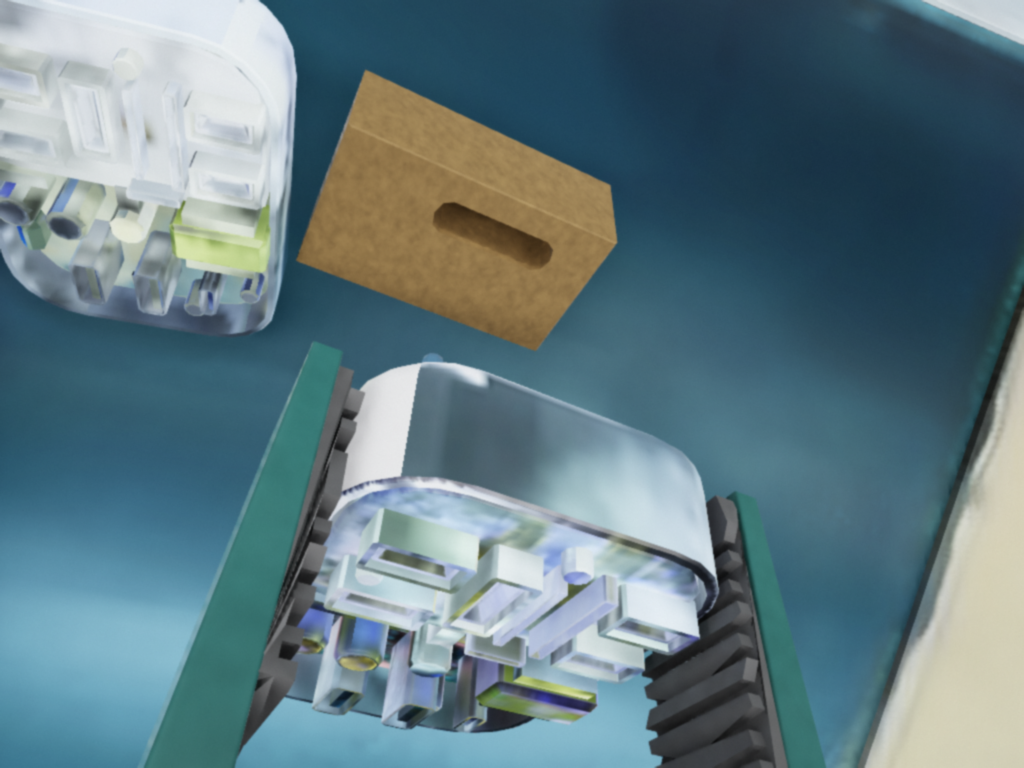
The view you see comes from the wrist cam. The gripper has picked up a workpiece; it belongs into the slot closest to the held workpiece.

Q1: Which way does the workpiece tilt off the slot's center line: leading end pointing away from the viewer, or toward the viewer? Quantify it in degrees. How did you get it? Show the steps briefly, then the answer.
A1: If it were straight, the workpiece would be seen about 46° from end-on
It's seen about 47° from end-on
Its tail end leans 47 - 46 = 1° away from the viewer, so its leading end points toward the viewer
Answer: Toward, 1°

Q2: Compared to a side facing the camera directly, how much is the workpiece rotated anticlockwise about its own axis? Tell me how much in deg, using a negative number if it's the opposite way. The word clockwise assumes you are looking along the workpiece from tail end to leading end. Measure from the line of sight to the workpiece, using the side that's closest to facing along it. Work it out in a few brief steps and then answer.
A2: Across its leading end, its midline runs from (425, 353) to (521, 390)
Square to the camera, that would run from (421, 367) to (527, 377)
So it's rolled about 22° clockwise
Answer: -22

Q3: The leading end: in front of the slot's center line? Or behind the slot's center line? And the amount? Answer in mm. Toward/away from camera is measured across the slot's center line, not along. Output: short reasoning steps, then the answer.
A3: Leading end at (474, 372), slot at (493, 237)
Gap along the axis ≈ 22.0 mm
Pushed straight in, it lands at (479, 303)
Its miss has a component of 67.3 px away from the viewer
Scale that way ≈ 3.52 px/mm
Offset = 67.3 / 3.52 = 19.1 mm
Answer: Behind, 19.1 mm

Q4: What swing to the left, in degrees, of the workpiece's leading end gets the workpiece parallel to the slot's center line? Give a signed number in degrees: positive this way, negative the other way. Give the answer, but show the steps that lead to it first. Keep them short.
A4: Leading end at (474, 372)
50 mm back along its center line: (453, 588)
If it were straight, that would be at (459, 587)
The difference has a component of 6.5 px to the left
At about 5.94 px/mm, that's 6.5 / 5.94 = 1.1 mm
Its tail end leans asin(1.1 / 50) = 1° that way, so its leading end points to the right
Answer: 1

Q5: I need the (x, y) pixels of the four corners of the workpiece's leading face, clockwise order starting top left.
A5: (430, 347), (526, 384), (517, 396), (421, 360)

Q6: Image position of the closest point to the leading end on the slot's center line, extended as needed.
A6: (489, 305)

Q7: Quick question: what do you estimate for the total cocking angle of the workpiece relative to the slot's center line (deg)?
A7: 1°
